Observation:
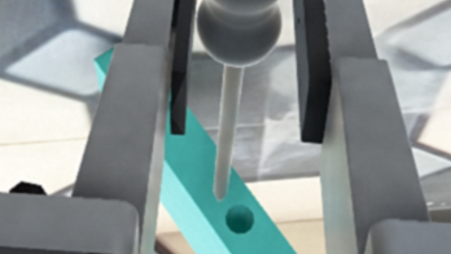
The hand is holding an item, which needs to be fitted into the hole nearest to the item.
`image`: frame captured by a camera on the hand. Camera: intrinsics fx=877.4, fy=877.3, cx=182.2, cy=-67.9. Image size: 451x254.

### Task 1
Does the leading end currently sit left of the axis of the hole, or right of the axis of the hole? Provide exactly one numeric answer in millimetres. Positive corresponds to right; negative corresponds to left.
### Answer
-7.0
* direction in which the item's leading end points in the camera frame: [0.00, 0.57, 0.82]
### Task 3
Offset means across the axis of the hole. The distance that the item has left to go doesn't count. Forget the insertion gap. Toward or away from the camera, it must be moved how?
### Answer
Toward the camera
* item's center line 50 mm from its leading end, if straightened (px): (224, 138)
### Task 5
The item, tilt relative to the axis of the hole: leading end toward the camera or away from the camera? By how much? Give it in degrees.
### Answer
0°
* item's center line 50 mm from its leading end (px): (226, 138)
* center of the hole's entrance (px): (239, 219)
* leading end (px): (219, 199)
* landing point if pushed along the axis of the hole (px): (218, 210)
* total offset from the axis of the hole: 7.2 mm
